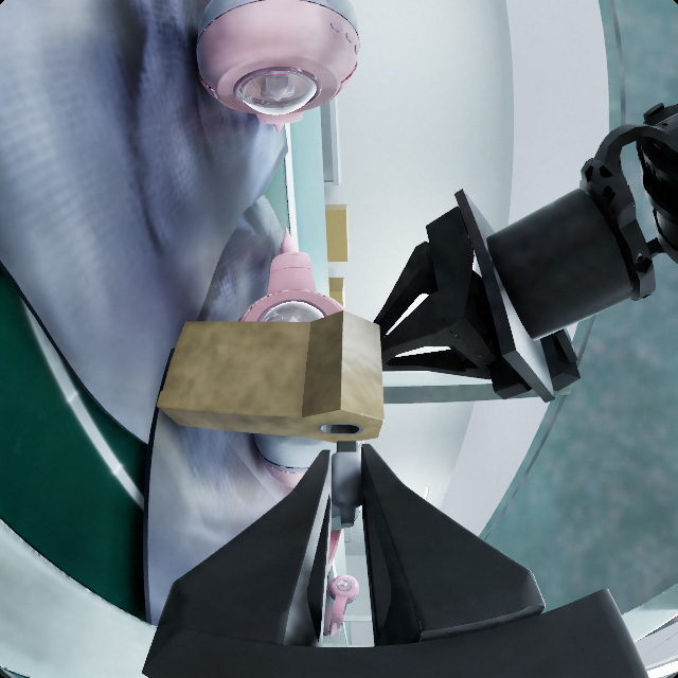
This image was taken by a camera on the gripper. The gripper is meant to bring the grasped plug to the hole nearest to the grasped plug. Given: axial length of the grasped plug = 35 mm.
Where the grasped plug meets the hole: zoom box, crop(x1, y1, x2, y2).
crop(280, 370, 440, 530)
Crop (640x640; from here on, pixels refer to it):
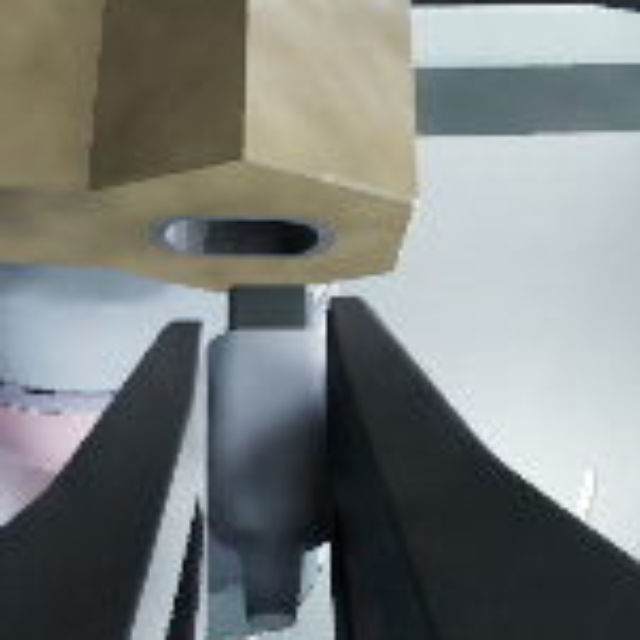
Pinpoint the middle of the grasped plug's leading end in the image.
[270, 292]
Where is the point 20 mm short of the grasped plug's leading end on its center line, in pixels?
[271, 471]
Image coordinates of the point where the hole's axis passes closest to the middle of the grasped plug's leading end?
[240, 292]
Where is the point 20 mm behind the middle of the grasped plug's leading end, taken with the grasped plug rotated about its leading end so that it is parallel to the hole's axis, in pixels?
[266, 495]
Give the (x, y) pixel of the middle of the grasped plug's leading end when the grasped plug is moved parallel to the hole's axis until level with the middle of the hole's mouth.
[271, 238]
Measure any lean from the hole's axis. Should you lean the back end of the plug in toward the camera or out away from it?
away
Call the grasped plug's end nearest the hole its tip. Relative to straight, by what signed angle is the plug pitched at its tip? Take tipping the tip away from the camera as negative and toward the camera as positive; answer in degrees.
-18°
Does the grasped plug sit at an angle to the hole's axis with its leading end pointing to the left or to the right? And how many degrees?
Left, 1°
